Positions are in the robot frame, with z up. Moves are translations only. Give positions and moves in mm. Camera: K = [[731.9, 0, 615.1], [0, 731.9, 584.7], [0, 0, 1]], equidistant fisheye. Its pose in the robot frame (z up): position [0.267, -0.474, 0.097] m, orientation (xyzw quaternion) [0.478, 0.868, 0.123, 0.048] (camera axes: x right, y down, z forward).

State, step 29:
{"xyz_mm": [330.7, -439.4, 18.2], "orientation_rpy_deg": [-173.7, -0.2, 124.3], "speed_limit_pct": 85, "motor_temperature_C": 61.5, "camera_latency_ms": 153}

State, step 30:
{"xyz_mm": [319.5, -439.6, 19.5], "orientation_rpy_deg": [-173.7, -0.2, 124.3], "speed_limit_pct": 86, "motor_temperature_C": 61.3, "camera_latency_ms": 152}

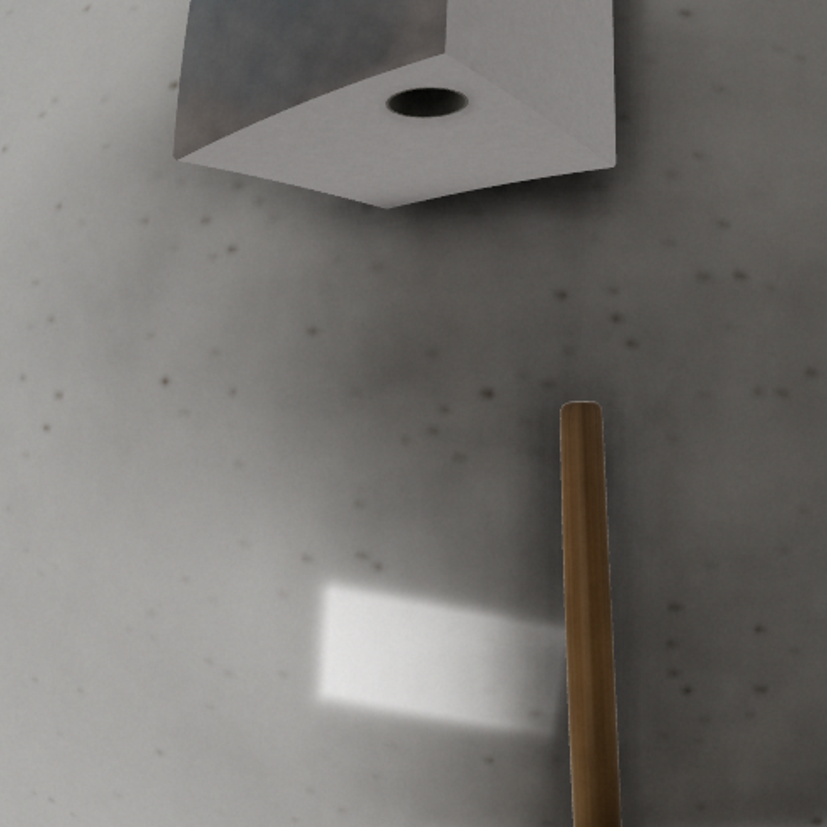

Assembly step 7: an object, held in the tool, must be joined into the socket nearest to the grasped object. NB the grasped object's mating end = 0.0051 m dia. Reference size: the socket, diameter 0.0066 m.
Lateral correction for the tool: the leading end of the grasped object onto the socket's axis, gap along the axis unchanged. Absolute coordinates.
[326.5, -450.1, 31.4]
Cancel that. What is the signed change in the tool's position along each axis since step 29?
[-11.2, -0.2, 1.3]
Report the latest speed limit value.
86%
